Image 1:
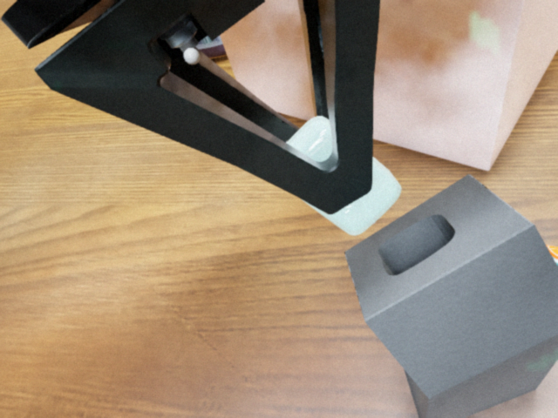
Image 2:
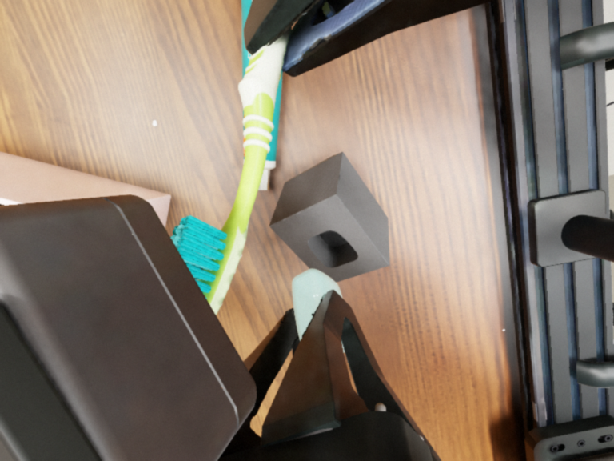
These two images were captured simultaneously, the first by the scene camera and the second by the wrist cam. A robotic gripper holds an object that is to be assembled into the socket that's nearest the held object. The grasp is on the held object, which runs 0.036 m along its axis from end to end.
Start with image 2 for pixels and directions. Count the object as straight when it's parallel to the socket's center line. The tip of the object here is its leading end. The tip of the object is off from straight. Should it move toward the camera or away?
away
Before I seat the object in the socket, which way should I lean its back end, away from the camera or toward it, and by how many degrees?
Toward the camera, by 1.7 degrees.
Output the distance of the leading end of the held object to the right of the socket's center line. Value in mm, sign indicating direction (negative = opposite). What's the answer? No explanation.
-6.3
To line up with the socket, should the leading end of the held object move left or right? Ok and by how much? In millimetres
right, 6.3 mm
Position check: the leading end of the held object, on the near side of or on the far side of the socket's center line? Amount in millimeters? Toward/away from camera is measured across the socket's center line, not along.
far side, 10.5 mm
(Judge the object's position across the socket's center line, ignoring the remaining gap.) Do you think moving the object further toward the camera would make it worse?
No
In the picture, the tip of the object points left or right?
left
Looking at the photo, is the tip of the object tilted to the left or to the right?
To the left.
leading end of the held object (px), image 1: (375, 206)
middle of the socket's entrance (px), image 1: (414, 243)
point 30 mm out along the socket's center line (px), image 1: (362, 168)
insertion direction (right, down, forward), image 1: [0.60, 0.73, 0.33]
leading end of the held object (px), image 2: (314, 279)
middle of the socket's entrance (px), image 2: (331, 249)
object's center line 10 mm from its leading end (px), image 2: (316, 297)
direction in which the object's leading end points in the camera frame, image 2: [-0.12, -0.71, 0.69]
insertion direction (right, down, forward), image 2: [0.16, -0.67, 0.72]
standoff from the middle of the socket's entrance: 12.0 mm
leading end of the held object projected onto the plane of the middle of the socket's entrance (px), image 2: (317, 261)
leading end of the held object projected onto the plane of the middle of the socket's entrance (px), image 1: (393, 232)
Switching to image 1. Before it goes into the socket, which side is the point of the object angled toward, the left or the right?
It's angled toward the right.
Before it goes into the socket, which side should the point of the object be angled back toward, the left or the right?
It should be angled back toward the left.
